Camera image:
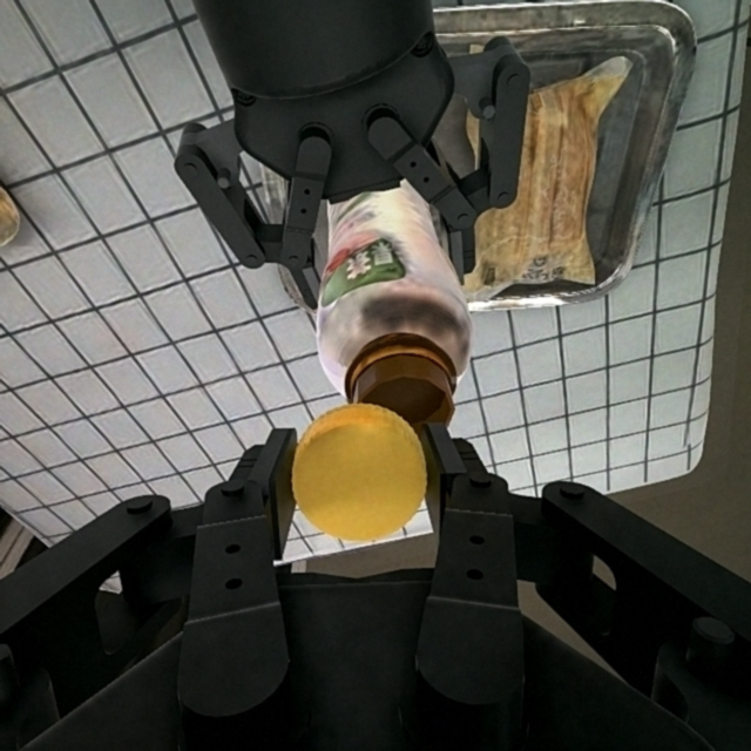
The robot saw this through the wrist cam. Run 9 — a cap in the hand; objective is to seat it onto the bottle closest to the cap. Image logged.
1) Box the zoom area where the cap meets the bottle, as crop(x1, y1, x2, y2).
crop(210, 200, 580, 570)
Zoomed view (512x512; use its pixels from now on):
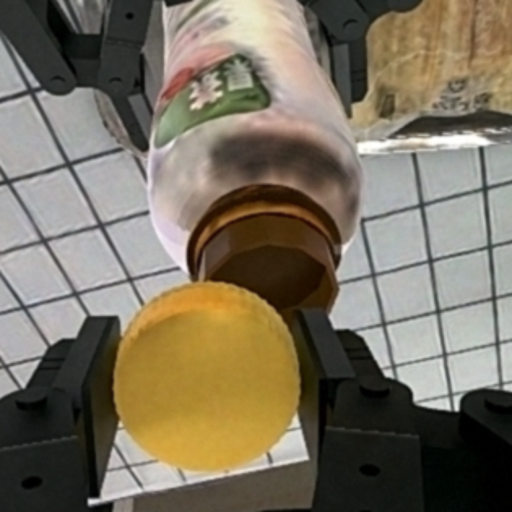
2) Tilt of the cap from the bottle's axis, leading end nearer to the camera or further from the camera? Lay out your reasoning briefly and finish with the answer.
Leading end at (207, 364)
10 mm back along its center line: (207, 385)
If it were straight, that would be at (208, 400)
The difference has a component of 11.8 px nearer to the camera
At about 3.13 px/mm, that's 11.8 / 3.13 = 3.8 mm
Its back end leans asin(3.8 / 10) = 22° that way, so its leading end points further from the camera
=> Further
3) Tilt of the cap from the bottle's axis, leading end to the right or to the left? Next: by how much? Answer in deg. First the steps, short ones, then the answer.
Leading end at (207, 364)
10 mm back along its center line: (207, 385)
If it were straight, that would be at (208, 400)
The difference has a component of 0.9 px to the right
At about 4.77 px/mm, that's 0.9 / 4.77 = 0.2 mm
Its back end leans asin(0.2 / 10) = 1° that way, so its leading end points to the left
=> Left, 1 deg
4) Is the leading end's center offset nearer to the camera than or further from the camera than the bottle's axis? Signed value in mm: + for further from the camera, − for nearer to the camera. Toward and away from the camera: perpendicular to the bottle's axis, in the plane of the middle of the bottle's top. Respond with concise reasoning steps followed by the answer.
Leading end at (207, 364), bottle at (269, 295)
Gap along the axis ≈ 19.7 mm
Pushed straight on, it lands at (205, 304)
Its miss has a component of 4.1 px further from the camera
Scale that way ≈ 3.01 px/mm
Offset = 4.1 / 3.01 = 1.4 mm
=> 1.4
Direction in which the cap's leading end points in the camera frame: [-0.03, -0.27, 0.96]
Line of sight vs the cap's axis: 26 deg
